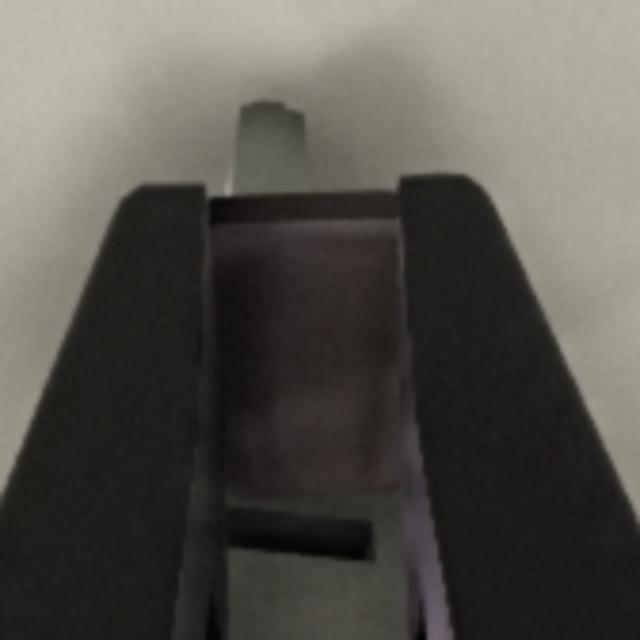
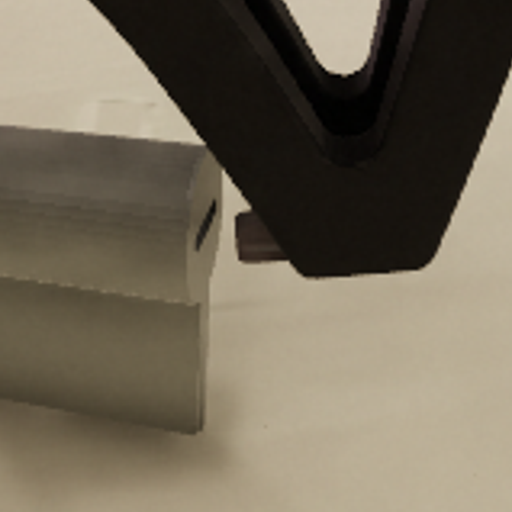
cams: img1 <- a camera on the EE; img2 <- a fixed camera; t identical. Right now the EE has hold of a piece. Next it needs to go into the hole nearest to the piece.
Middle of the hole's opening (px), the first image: (267, 530)
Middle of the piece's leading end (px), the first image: (317, 484)
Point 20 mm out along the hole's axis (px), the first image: (335, 223)
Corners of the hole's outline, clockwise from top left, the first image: (160, 498), (374, 521), (375, 562), (158, 539)
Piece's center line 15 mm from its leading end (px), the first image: (301, 285)
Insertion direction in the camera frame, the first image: [-0.12, 0.79, 0.61]
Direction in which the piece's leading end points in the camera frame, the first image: [0.08, 0.71, 0.70]
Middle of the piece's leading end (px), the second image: (234, 237)
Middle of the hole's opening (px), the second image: (205, 225)
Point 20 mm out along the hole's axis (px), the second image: (383, 249)
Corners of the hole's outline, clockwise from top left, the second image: (216, 194), (216, 212), (195, 258), (194, 240)
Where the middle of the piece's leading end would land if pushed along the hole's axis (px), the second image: (202, 233)
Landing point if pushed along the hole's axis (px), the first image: (305, 536)
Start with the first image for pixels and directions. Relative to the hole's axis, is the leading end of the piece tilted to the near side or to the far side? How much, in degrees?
9° to the far side
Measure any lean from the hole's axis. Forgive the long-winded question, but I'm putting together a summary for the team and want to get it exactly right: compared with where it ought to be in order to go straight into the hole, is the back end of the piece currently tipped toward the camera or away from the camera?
Toward
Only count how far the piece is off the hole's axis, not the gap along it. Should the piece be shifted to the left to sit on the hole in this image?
Yes
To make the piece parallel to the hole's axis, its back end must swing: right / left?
Right
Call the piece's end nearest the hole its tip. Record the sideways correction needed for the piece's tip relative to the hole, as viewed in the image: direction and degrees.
Left, 10°
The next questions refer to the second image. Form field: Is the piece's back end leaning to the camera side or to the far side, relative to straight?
The back end leans 5° to the far side.
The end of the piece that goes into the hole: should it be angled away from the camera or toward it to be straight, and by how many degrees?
Away from the camera, 5°
